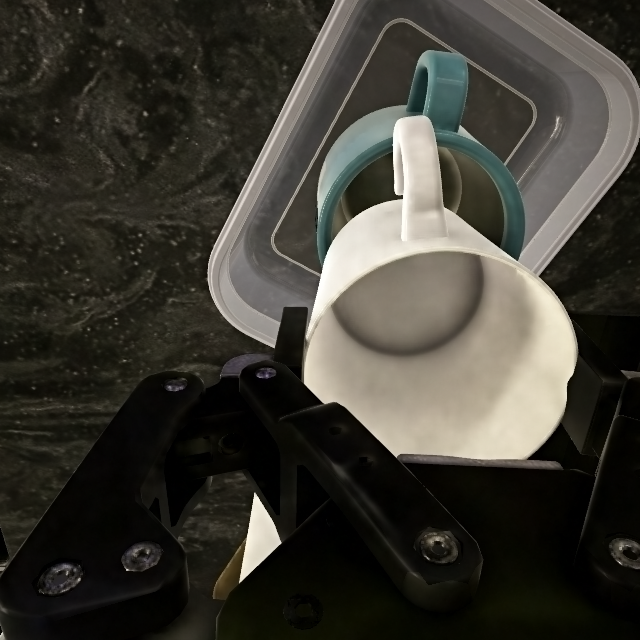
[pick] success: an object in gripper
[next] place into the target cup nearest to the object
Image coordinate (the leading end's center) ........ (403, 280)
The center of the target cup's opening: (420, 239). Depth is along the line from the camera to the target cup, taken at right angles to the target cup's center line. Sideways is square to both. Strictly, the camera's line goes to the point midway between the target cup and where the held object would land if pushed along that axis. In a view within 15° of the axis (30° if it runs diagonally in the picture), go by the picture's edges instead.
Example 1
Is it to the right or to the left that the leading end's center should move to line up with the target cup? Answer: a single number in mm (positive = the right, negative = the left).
11.6
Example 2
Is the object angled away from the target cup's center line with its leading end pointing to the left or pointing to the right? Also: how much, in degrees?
1 deg left
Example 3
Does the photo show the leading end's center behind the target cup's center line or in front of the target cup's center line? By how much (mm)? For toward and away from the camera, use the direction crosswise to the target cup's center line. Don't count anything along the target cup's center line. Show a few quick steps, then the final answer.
Leading end at (403, 280), target cup at (420, 239)
Gap along the axis ≈ 4.3 mm
Pushed straight in, it lands at (402, 276)
Its miss has a component of 28.6 px away from the viewer
Scale that way ≈ 2.32 px/mm
Offset = 28.6 / 2.32 = 12.3 mm
=> 12.3 mm behind
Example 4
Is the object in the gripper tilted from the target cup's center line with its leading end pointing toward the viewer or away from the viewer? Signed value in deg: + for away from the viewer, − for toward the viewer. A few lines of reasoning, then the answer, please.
If it were straight, the object would be seen about 23° from end-on
It's seen about 20° from end-on
Its rear end leans 23 - 20 = 3° toward the viewer, so its leading end points away from the viewer
=> 3
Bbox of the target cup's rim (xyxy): [325, 141, 516, 323]
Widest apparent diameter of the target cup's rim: 195 px
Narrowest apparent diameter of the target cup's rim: 178 px
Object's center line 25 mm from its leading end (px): (410, 302)
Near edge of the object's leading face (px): (376, 204)
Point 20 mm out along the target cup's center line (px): (427, 257)
